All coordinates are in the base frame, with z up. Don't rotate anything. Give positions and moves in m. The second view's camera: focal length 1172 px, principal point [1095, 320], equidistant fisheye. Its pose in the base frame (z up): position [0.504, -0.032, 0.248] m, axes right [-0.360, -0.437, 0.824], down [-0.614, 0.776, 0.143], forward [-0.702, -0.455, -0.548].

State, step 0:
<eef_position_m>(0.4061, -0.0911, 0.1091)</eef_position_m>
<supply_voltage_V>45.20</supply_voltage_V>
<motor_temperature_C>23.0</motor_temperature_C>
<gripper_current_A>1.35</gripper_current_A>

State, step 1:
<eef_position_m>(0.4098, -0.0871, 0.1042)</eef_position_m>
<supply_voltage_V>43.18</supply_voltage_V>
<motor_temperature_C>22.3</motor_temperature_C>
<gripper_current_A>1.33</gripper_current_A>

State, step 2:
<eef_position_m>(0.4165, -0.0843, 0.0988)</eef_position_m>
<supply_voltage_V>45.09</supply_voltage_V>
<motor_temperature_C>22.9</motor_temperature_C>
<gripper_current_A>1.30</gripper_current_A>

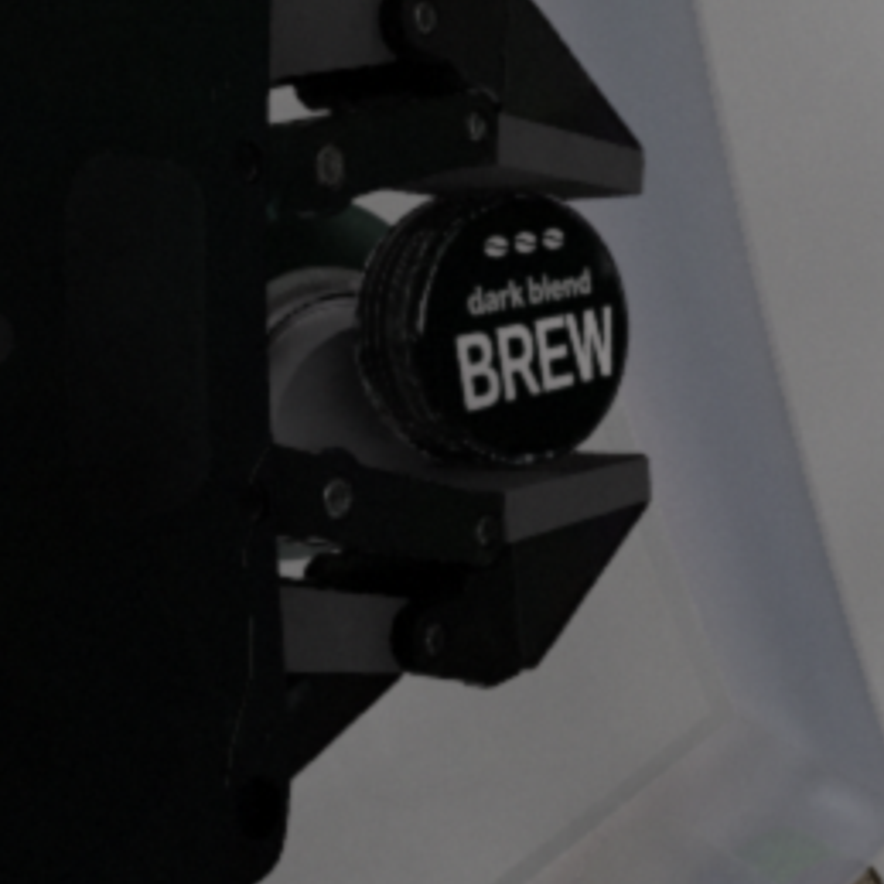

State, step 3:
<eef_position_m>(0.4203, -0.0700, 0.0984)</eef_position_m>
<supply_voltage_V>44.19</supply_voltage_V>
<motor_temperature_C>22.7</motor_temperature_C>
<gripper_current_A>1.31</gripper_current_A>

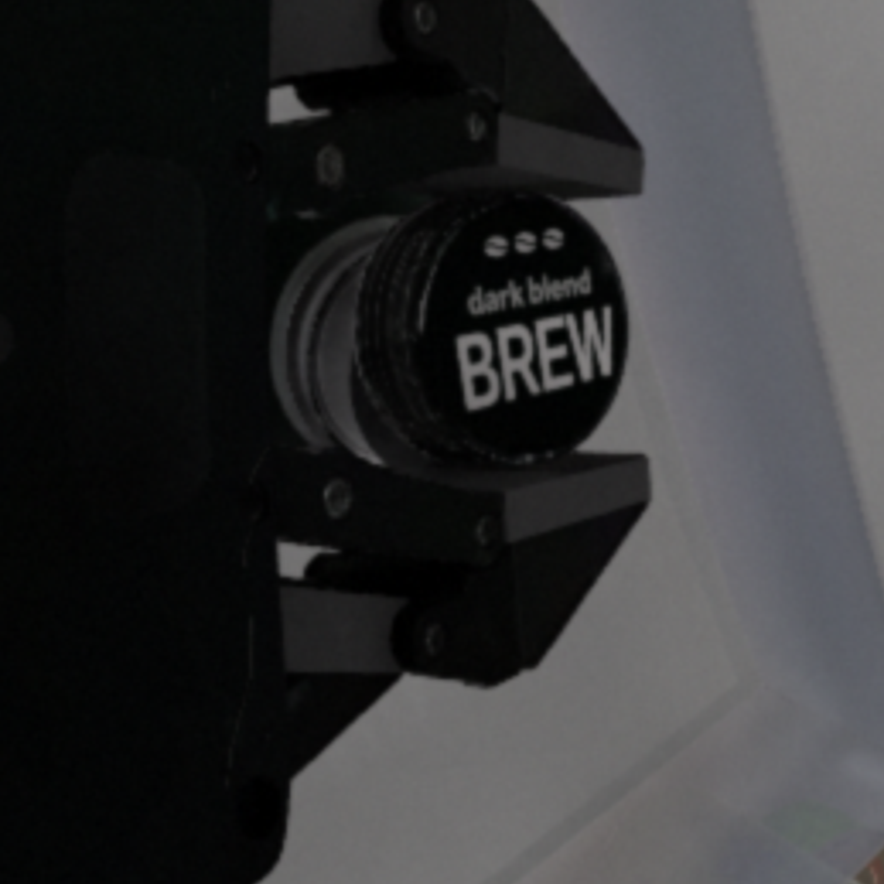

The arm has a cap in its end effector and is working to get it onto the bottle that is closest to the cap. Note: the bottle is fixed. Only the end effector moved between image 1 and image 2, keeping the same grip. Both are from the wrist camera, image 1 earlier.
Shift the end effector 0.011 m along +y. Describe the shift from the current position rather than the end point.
(0.0000, 0.0110, 0.0000)

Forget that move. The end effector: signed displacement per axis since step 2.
(0.0038, 0.0143, -0.0004)

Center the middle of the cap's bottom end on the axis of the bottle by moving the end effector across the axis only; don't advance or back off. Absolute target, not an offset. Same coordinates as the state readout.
(0.4140, -0.0648, 0.0984)
